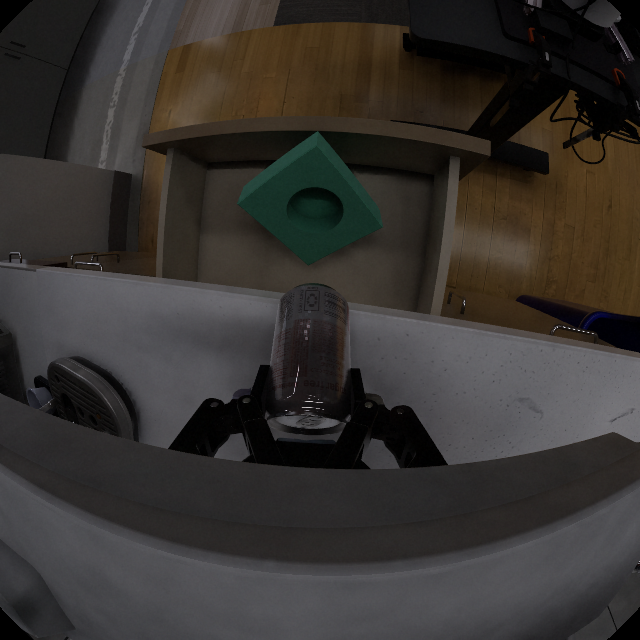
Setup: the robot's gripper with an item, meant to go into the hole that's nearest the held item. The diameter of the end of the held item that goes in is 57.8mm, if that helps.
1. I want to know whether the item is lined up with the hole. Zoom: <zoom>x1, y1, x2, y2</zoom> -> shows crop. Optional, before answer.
<zoom>100, 120, 450, 470</zoom>
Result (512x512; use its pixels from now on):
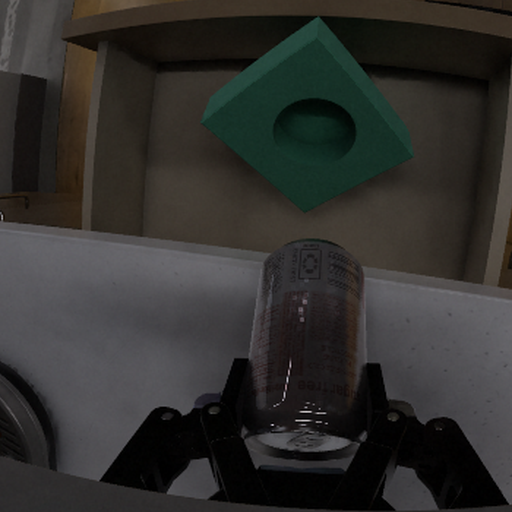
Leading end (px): [313, 264]
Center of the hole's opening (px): [314, 133]
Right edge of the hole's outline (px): [356, 135]
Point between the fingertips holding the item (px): [306, 372]
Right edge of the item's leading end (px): [354, 267]
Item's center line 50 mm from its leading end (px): [308, 342]
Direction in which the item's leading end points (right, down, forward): [0.03, -0.82, 0.57]
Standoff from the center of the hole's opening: 106.1 mm
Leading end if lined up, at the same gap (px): [308, 247]
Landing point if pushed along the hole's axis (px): [317, 150]
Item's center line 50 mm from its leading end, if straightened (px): [310, 343]

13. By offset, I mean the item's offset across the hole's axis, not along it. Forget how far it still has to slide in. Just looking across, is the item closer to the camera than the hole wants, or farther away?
farther away

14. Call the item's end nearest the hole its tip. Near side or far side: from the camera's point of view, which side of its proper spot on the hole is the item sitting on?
Far side

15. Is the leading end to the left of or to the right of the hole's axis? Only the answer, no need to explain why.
Right

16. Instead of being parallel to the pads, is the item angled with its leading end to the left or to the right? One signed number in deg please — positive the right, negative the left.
1
